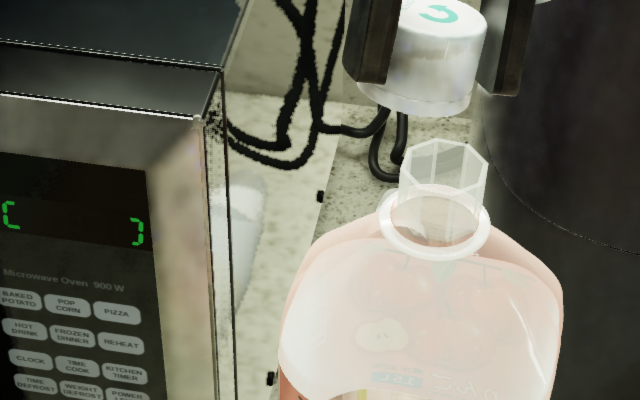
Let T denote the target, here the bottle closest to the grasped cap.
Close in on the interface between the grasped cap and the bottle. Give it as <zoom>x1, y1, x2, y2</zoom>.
<zoom>240, 0, 540, 300</zoom>
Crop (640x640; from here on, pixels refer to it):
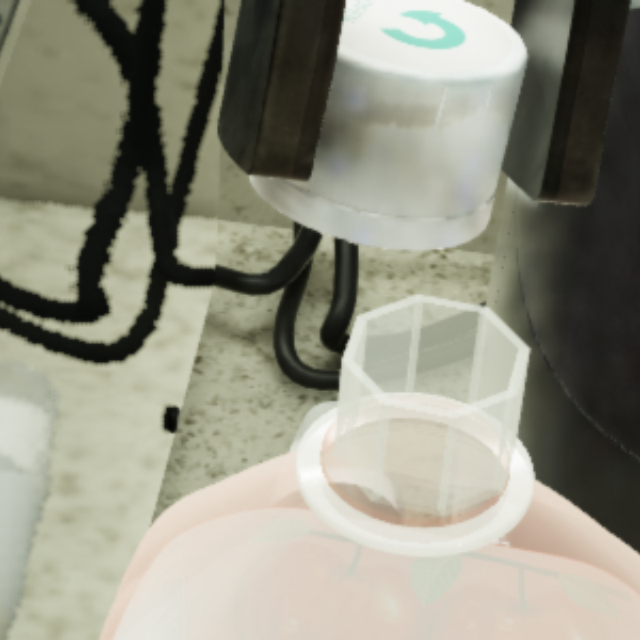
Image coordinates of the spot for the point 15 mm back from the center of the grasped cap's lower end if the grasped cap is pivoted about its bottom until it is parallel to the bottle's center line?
(377, 94)
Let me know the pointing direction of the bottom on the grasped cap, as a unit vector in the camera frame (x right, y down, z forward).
[-0.17, 0.84, 0.52]
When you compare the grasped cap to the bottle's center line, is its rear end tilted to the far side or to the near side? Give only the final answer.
far side
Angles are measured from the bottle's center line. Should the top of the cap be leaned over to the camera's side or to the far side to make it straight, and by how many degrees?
To the camera's side, 12 degrees.
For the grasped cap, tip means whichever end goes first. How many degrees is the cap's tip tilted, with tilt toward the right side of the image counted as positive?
-7°
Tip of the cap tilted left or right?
Left
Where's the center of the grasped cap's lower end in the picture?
(368, 193)
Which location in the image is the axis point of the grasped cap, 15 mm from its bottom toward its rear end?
(394, 85)
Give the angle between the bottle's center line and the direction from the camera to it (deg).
50
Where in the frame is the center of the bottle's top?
(437, 354)
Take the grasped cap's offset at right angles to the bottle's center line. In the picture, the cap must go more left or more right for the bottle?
More right
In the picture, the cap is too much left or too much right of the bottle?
Too much left
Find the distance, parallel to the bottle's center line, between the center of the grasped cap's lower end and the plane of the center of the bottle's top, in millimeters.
26.1 mm
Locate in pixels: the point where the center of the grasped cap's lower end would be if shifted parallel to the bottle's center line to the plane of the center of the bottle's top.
(353, 351)
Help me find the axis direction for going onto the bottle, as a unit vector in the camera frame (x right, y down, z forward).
[-0.02, 0.74, 0.67]
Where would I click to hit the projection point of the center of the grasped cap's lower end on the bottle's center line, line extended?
(456, 197)
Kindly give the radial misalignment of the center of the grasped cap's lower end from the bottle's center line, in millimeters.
11.0
